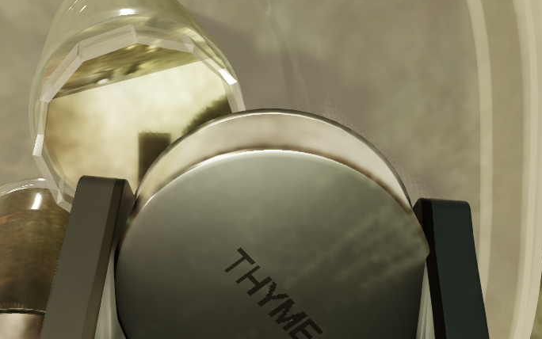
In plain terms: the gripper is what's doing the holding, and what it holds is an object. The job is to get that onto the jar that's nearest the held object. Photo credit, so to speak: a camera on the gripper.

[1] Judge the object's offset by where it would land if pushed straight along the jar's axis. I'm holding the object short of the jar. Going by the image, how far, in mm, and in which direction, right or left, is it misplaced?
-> 12.6 mm, right
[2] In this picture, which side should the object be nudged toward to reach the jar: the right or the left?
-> It should be nudged toward the left.
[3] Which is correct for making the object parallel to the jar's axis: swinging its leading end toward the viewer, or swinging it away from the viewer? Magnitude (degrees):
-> 6° toward
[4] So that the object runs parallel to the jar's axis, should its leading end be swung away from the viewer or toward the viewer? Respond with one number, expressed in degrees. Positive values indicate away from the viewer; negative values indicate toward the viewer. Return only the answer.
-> -6
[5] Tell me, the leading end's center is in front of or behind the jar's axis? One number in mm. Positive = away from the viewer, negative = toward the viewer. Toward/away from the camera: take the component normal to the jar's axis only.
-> 15.4
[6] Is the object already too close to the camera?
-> No
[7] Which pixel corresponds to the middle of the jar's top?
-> [147, 142]
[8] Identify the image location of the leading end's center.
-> [270, 244]
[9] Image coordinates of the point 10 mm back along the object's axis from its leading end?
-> [271, 280]
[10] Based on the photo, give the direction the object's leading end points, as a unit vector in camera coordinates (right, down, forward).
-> [0.02, -0.35, 0.94]
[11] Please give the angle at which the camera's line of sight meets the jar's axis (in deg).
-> 21
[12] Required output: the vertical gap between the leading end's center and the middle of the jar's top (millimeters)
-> 20.7
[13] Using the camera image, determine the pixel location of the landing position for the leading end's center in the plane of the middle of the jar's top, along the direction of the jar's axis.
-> [241, 189]
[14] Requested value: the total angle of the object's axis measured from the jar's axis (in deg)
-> 15
